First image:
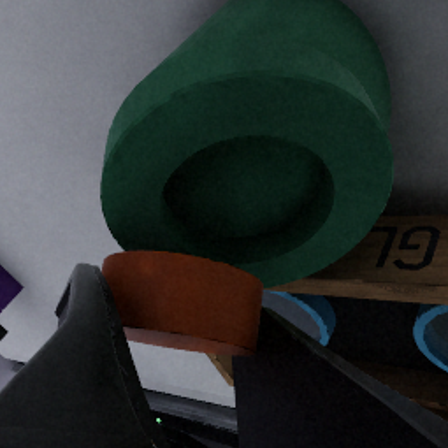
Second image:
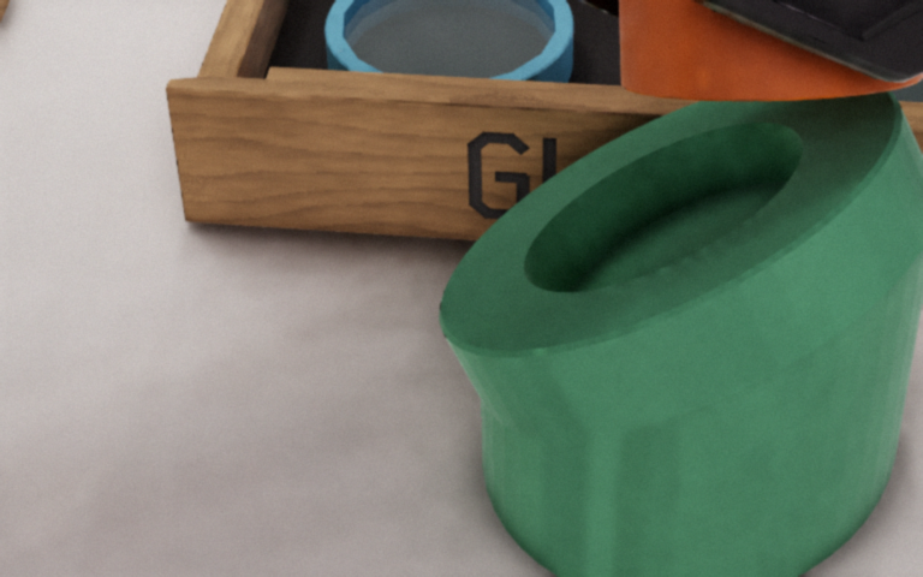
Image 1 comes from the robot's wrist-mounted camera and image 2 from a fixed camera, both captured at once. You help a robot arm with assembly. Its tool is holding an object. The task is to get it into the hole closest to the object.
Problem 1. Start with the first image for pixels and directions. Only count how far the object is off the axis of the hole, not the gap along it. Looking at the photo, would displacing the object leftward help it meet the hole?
No

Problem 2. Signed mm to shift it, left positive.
-15.2 mm

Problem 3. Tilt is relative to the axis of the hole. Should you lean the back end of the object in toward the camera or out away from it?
toward

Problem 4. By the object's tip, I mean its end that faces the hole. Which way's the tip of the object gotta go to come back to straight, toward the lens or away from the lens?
Away

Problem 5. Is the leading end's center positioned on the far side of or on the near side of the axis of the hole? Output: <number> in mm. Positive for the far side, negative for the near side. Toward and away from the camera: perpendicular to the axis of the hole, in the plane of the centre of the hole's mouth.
10.8

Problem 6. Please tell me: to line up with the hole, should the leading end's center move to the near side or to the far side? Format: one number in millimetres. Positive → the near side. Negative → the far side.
10.8
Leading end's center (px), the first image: [184, 276]
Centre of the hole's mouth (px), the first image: [247, 209]
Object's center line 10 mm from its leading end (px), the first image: [176, 319]
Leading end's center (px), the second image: [770, 80]
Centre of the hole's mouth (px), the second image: [660, 204]
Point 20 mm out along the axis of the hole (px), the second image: [590, 66]
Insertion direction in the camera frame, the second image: [0.46, 0.82, 0.35]
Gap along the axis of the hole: 8.6 mm
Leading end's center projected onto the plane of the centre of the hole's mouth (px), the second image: [799, 140]
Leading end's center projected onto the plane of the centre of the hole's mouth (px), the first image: [183, 247]

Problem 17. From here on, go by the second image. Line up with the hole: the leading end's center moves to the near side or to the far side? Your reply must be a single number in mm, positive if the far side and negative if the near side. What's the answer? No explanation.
1.2

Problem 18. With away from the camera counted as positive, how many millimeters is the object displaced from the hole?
-1.2 mm
